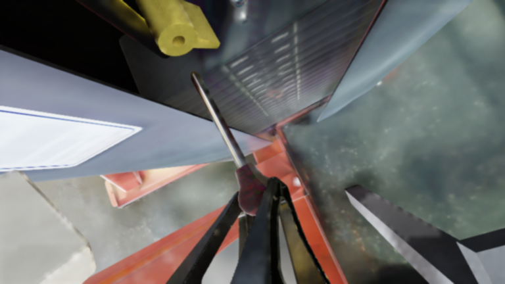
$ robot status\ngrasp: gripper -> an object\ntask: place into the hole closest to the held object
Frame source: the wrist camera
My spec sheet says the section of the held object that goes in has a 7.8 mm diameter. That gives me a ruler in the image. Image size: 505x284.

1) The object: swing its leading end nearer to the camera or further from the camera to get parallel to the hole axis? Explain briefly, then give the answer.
If it were straight, the object would be seen about 57° from end-on
It's seen about 49° from end-on
Its back end leans 57 - 49 = 8° nearer to the camera, so its leading end points further from the camera
Final answer: Nearer
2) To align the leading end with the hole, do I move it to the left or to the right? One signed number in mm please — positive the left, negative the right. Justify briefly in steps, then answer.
Leading end at (193, 73), hole at (178, 41)
Gap along the axis ≈ 31.6 mm
Pushed straight in, it lands at (177, 42)
Its miss has a component of 1.8 px to the left
Scale that way ≈ 1.2 px/mm
Offset = 1.8 / 1.2 = 1.5 mm
Final answer: -1.5
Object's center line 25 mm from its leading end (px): (205, 96)
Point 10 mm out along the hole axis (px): (183, 50)
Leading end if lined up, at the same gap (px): (194, 71)
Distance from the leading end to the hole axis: 1.8 mm
